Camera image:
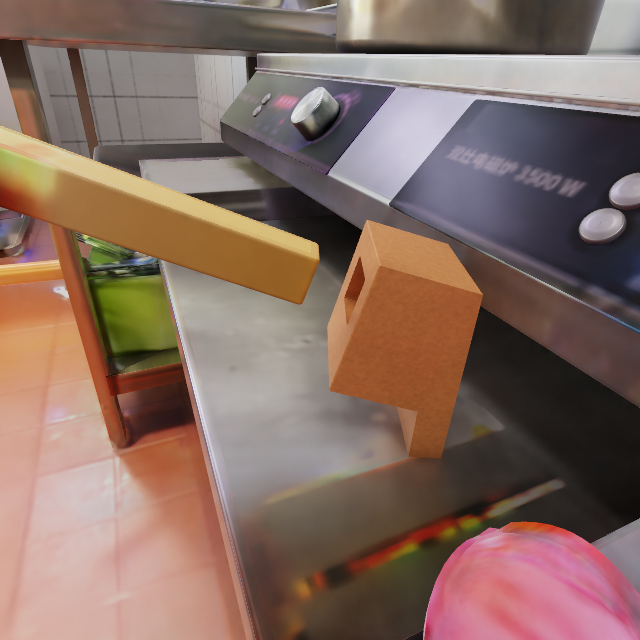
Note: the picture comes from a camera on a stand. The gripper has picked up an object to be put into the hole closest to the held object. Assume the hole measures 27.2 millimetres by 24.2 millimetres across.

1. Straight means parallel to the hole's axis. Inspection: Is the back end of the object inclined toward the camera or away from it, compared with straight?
The back end is inclined 2° toward the camera.

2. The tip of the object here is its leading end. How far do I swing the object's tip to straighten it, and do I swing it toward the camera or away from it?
2°, toward the camera

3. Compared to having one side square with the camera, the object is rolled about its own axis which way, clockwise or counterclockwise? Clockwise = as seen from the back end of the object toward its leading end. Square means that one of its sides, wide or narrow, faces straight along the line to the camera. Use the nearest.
clockwise

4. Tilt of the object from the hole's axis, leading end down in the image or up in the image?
down

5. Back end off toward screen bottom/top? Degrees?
Toward screen top, 4°

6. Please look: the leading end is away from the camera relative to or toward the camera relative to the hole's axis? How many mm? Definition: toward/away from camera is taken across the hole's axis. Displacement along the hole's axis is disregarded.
Can't tell exactly from this view: somewhere between 5.0 mm toward and 5.0 mm away. I'd look again from closer, or from another side.

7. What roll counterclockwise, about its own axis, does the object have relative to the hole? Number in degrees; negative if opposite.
+5

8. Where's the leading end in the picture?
(311, 274)

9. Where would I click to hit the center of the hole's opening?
(353, 289)

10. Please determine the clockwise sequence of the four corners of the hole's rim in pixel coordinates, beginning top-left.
(360, 254), (365, 280), (346, 326), (343, 297)

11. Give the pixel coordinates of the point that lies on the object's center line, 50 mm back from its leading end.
(203, 236)

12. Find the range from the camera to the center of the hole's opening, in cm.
20.1 cm

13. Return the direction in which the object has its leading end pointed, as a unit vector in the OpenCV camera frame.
[0.93, 0.31, 0.19]

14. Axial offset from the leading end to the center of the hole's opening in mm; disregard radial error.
20.8 mm

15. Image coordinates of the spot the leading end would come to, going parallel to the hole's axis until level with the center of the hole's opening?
(354, 286)
